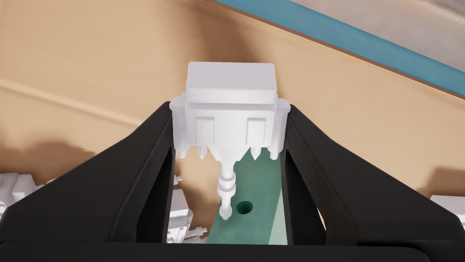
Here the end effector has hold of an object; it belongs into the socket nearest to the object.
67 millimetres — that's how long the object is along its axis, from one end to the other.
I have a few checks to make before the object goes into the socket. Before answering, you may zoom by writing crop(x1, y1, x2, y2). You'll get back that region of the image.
crop(150, 122, 290, 262)
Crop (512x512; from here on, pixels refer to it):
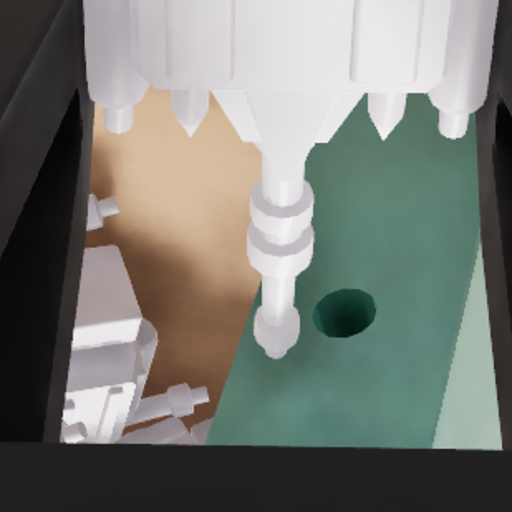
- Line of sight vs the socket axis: 44 deg
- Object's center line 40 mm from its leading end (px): (287, 54)
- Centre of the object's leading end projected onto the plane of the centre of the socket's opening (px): (282, 370)
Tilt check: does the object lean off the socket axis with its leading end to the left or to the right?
Left
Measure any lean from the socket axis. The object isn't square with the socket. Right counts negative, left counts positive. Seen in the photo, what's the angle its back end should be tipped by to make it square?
12°
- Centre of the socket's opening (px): (344, 312)
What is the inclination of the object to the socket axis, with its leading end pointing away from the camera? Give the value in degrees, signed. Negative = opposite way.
6
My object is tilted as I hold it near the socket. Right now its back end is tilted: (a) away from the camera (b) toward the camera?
b
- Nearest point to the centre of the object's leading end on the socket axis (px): (339, 292)
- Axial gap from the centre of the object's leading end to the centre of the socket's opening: 3 mm
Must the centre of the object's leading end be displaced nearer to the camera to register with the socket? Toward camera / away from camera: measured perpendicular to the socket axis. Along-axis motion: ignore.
No
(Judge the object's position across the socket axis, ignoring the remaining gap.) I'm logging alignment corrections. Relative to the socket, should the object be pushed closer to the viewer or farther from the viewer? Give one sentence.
It should be pushed farther from the viewer.
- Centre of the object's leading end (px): (276, 349)
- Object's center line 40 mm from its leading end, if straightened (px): (179, 41)
